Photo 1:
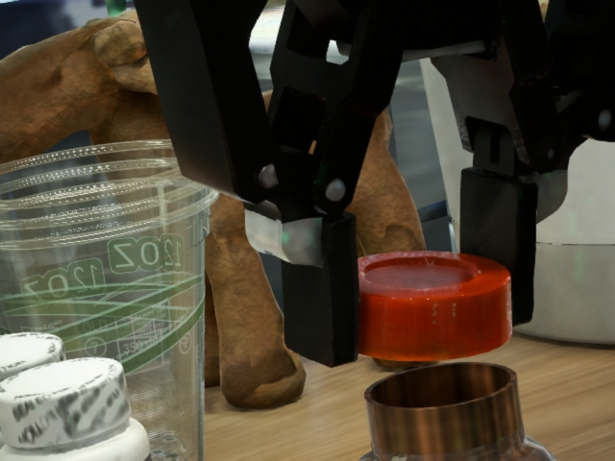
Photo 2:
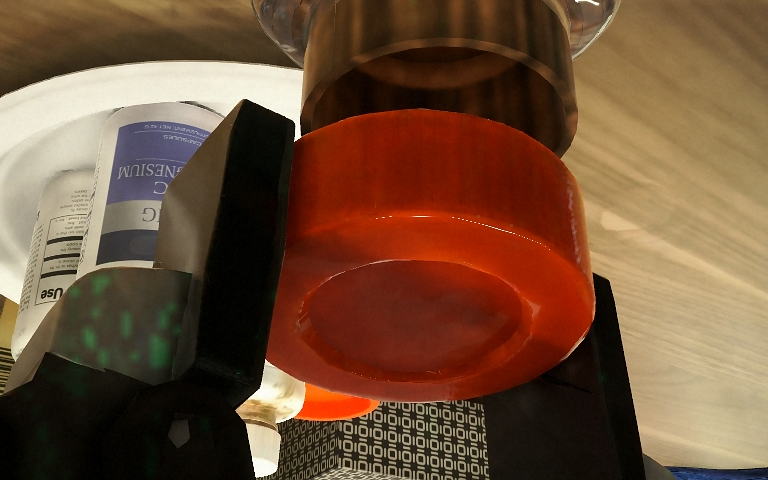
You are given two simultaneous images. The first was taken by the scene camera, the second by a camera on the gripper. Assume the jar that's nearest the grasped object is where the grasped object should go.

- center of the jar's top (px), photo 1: (440, 385)
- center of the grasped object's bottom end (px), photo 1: (420, 333)
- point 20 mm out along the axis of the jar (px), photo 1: (429, 305)
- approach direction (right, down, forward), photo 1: [0.14, 0.97, 0.21]
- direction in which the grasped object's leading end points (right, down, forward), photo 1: [0.02, 0.97, 0.25]
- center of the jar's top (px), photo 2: (437, 132)
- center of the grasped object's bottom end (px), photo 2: (414, 226)
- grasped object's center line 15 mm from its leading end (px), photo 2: (414, 324)
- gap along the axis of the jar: 12 mm
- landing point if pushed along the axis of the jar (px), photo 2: (413, 150)
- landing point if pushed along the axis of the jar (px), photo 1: (427, 381)

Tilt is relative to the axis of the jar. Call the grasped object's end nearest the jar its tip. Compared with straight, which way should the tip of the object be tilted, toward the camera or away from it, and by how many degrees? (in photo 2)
Toward the camera, 7°

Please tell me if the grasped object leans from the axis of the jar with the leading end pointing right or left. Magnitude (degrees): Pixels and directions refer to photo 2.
0 deg

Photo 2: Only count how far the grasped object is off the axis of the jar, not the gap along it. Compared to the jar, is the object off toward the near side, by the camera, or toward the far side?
Toward the far side, 4 mm.

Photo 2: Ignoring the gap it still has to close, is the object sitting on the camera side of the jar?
No

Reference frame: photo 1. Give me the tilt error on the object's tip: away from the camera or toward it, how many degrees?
Away from the camera, 2°

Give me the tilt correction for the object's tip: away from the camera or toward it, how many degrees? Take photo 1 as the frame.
Toward the camera, 2°
